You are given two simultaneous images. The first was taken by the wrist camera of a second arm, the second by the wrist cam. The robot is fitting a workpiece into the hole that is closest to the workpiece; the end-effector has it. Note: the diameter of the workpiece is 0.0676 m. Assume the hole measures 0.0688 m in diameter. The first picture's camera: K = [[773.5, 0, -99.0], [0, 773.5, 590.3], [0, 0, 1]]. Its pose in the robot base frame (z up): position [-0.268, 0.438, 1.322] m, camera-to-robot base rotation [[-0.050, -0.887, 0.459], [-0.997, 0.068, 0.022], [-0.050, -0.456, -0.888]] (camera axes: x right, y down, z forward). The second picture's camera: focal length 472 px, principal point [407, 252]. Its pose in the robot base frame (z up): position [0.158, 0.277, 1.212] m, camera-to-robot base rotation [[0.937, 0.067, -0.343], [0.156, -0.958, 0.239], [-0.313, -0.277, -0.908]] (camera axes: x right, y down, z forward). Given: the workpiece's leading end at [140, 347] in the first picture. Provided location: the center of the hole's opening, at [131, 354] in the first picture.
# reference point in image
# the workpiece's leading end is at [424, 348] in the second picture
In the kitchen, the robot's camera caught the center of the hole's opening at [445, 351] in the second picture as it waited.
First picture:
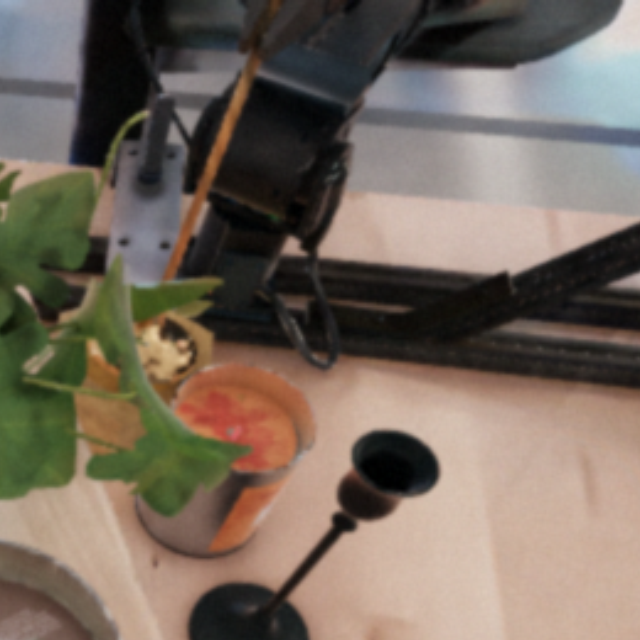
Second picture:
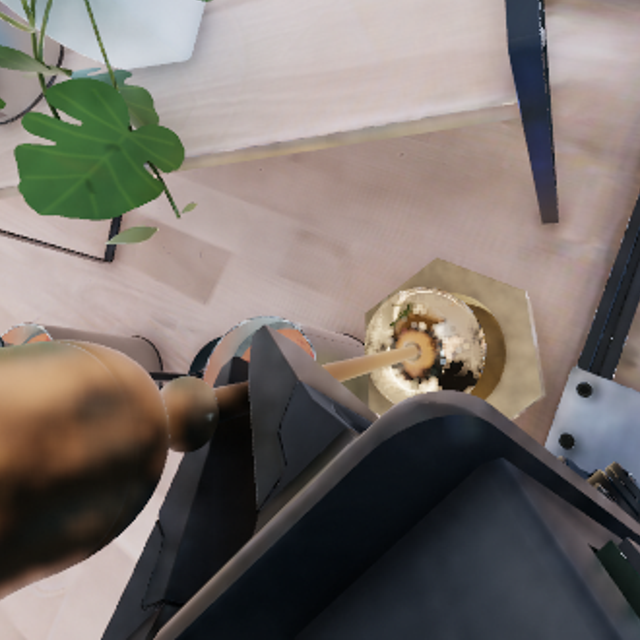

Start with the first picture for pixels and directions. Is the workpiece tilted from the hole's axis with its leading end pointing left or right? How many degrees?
Left, 4°
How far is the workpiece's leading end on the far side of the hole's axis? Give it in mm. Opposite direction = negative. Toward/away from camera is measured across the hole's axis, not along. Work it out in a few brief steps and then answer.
The first picture: leading end at [140, 347], hole at [131, 354]
The second picture: leading end at [424, 348], hole at [445, 351]
Let g be the gap along the axis, d the offset away from the first picture's camera, and s the offset to the right in the first picture
s ≈ 4.3 mm
In the first picture it looks 5.0 mm out along the axis: 0.71 g + 0.7 d = 5.0
In the second picture it looks 11.9 mm out along the axis: 0.25 g - 0.95 d + 0.19 s = 11.9
Solving: g = 14.7 mm, d = -7.8 mm
Answer: -7.8
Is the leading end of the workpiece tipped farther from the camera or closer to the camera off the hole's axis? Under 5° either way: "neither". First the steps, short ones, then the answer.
If it were straight, the workpiece would be seen about 46° from end-on
It's seen about 55° from end-on
Its tail end leans 55 - 46 = 9° farther from the camera, so its leading end points closer to the camera
Answer: Closer
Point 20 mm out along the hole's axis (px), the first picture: [138, 331]
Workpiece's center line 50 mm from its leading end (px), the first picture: [169, 275]
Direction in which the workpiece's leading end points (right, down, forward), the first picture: [-0.07, 0.56, 0.83]
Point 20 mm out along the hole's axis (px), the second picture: [437, 348]
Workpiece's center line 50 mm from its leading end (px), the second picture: [403, 354]
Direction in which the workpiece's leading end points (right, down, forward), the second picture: [0.22, 0.15, 0.96]
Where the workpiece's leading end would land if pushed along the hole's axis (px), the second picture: [431, 350]
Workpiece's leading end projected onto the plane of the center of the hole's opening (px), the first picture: [135, 364]
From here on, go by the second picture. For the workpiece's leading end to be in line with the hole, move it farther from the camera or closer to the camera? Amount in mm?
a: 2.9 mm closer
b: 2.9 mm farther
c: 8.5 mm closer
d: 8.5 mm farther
c
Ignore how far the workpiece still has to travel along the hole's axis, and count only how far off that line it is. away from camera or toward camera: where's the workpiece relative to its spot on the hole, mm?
away from camera, 8.5 mm
